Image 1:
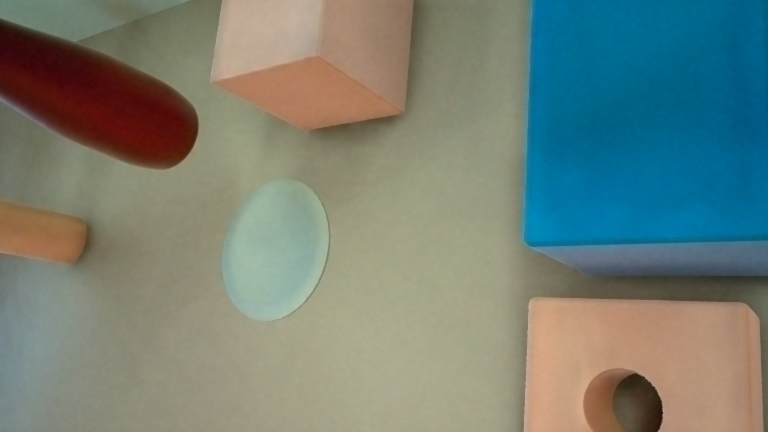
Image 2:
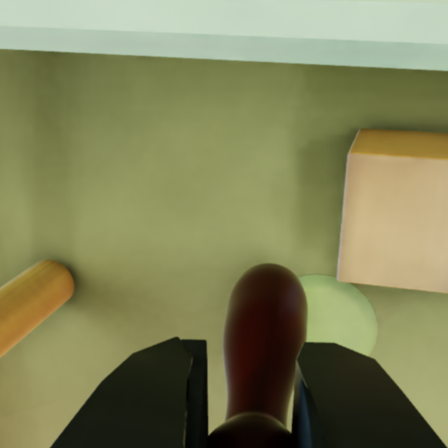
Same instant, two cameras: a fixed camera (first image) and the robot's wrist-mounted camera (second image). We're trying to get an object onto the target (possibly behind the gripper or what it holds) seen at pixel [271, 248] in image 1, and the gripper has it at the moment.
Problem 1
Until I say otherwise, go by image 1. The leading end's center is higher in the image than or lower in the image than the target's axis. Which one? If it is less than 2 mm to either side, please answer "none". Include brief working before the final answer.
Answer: Leading end at (169, 133), target at (271, 248)
Gap along the axis ≈ 25.0 mm
Pushed straight on, it lands at (251, 166)
Its miss has a component of 71.4 px up in the image
Scale that way ≈ 4.1 px/mm
Offset = 71.4 / 4.1 = 17.4 mm
Answer: Higher

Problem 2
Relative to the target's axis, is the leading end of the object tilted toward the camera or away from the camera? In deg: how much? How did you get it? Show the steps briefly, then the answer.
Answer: If it were straight, the object would be seen about 57° from end-on
It's seen about 47° from end-on
Its tail end leans 57 - 47 = 10° toward the camera, so its leading end points away from the camera
Answer: Away, 10°

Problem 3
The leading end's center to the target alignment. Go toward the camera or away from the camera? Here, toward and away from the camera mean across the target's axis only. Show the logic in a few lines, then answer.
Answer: Image 1: leading end at (169, 133), target at (271, 248)
Image 2: leading end at (269, 293), target at (319, 327)
Let g be the gap along the axis, d the offset away from image 1's camera, and s the offset downward in image 1
s ≈ -17.4 mm
In image 1 it looks 28.1 mm out along the axis: 0.71 g + 0.7 d + 0.06 s = 28.1
In image 2 it looks -14.2 mm across the axis (right is positive): -0.99 d - 0.1 s = -14.2
Solving: g = 25.2 mm, d = 16.1 mm
Answer: Toward
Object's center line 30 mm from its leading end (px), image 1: (50, 79)
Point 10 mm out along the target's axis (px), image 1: (240, 240)
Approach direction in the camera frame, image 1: [0.56, 0.22, 0.80]
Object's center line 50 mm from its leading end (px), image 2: (255, 424)
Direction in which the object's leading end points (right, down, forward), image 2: [0.06, -0.49, 0.87]
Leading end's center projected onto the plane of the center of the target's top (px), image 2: (287, 257)
